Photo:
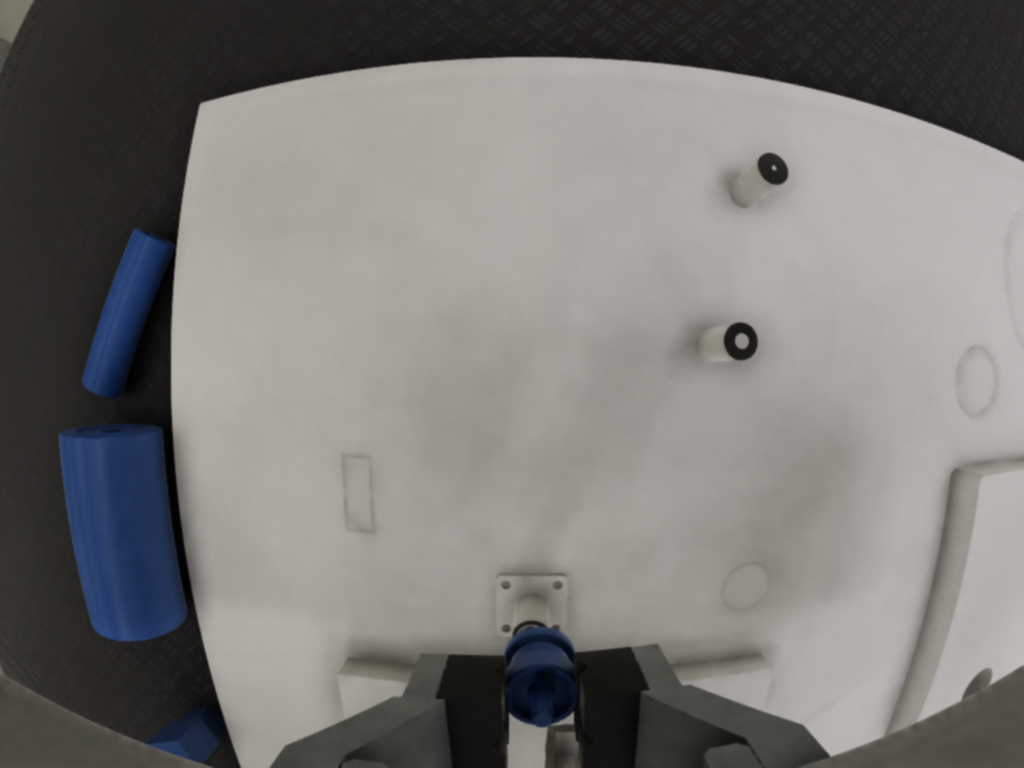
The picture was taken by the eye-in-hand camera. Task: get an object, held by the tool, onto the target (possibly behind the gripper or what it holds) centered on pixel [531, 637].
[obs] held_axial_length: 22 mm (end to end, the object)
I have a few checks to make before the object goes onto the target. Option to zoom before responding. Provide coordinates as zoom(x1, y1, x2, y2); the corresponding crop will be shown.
zoom(440, 548, 660, 768)
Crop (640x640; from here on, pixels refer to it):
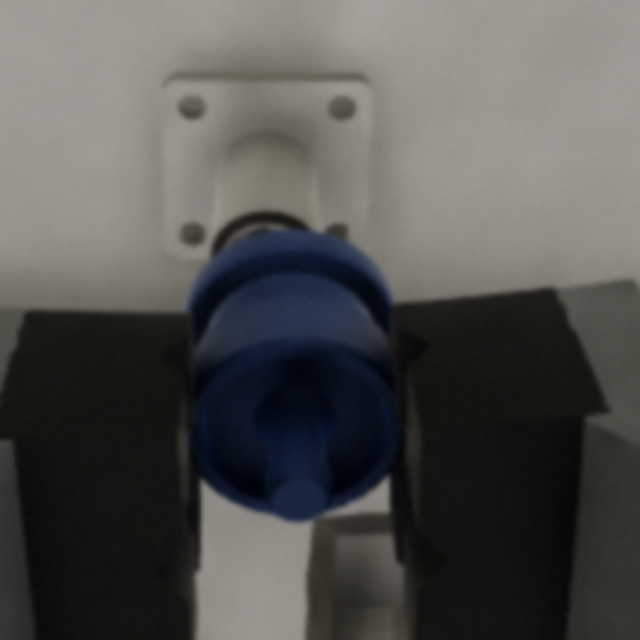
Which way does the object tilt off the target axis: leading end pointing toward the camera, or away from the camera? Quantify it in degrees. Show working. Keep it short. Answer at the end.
If it were straight, the object would be seen about 33° from end-on
It's seen about 29° from end-on
Its tail end leans 33 - 29 = 4° toward the camera, so its leading end points away from the camera
So: away, 4 degrees
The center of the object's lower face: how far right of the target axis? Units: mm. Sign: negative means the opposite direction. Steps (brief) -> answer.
Leading end at (289, 318), target at (266, 261)
Gap along the axis ≈ 10.3 mm
Pushed straight on, it lands at (287, 246)
Its miss has a component of 21.7 px right
Scale that way ≈ 13.44 px/mm
Offset = 21.7 / 13.44 = 1.6 mm
So: 1.6
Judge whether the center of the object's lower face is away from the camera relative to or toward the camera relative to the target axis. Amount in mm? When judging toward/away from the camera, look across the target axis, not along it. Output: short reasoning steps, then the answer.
Leading end at (289, 318), target at (266, 261)
Gap along the axis ≈ 10.3 mm
Pushed straight on, it lands at (287, 246)
Its miss has a component of 15.2 px toward the camera
Scale that way ≈ 11.12 px/mm
Offset = 15.2 / 11.12 = 1.4 mm
So: toward, 1.4 mm
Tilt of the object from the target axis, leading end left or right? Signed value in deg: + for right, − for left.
-1
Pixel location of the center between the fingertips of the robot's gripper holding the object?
(292, 389)
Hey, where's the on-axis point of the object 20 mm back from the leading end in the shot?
(298, 478)
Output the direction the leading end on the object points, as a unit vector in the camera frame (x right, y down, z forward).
[0.03, 0.05, 1.00]
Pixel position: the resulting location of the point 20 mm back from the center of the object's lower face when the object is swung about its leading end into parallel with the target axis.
(293, 498)
